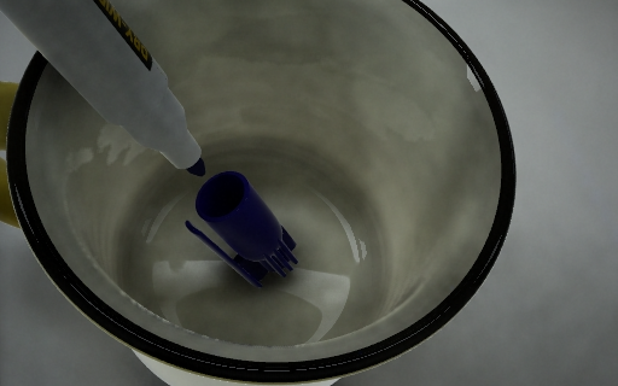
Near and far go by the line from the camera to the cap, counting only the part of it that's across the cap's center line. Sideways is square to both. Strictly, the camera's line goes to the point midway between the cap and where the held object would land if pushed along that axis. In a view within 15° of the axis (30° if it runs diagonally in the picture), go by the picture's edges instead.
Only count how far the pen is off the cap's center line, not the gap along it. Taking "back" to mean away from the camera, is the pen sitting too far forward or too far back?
too far forward
